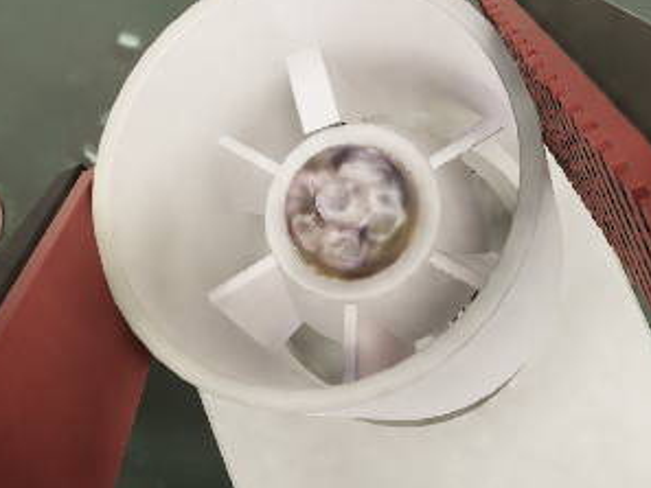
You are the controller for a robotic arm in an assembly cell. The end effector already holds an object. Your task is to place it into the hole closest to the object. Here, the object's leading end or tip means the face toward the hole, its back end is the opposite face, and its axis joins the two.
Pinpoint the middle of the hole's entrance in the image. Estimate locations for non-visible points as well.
(399, 275)

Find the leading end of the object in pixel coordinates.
(396, 251)

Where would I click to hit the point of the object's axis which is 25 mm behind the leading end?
(361, 219)

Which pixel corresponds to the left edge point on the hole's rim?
(253, 275)

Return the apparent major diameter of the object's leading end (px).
322

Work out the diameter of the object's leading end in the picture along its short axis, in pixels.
314

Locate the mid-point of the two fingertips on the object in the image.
(314, 138)

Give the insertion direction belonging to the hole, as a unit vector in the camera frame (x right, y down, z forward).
[0.08, 0.12, 0.99]

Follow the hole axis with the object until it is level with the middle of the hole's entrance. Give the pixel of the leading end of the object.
(392, 247)

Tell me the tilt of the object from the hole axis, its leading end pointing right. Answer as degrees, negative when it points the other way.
14

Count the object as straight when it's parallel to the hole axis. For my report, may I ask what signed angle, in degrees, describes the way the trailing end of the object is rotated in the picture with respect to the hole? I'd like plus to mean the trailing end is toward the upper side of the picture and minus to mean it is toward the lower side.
+12°

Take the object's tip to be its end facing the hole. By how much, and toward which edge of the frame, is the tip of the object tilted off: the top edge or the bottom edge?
12° toward the bottom edge

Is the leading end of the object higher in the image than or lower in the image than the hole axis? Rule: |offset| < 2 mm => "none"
Higher

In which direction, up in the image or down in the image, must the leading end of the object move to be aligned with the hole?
Down

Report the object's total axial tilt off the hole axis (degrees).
19
